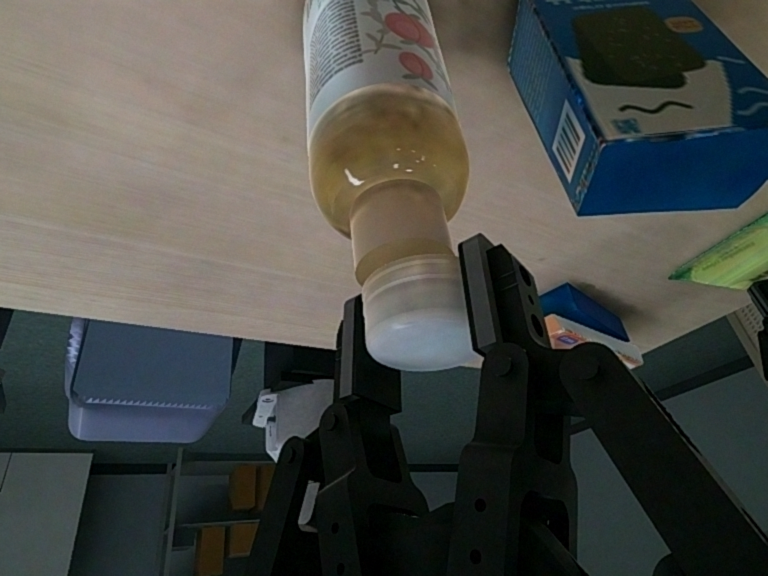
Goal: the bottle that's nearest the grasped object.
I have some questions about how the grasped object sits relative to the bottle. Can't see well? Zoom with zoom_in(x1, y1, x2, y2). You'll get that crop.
zoom_in(290, 150, 520, 380)
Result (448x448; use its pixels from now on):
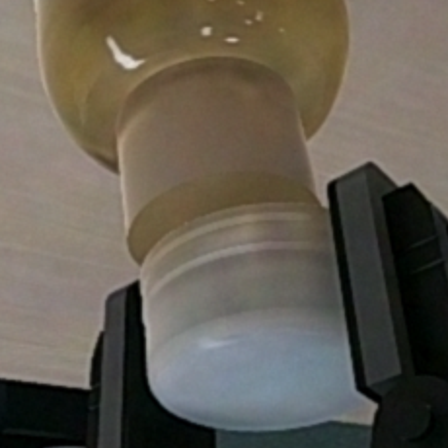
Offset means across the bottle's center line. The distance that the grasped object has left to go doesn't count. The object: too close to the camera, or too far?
Too close
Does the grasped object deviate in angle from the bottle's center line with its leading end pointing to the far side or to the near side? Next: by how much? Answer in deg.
0°
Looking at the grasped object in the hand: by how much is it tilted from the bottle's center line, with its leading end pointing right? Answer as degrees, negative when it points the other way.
+4
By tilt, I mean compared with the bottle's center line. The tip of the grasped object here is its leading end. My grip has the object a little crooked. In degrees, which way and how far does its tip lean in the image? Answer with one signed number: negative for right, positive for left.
-4°
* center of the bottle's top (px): (225, 233)
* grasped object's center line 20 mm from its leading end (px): (274, 382)
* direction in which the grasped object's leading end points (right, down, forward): [-0.05, -0.85, 0.53]
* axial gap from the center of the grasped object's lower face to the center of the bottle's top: 11.5 mm
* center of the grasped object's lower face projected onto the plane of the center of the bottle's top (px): (251, 218)
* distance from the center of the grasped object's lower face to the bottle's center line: 6.0 mm
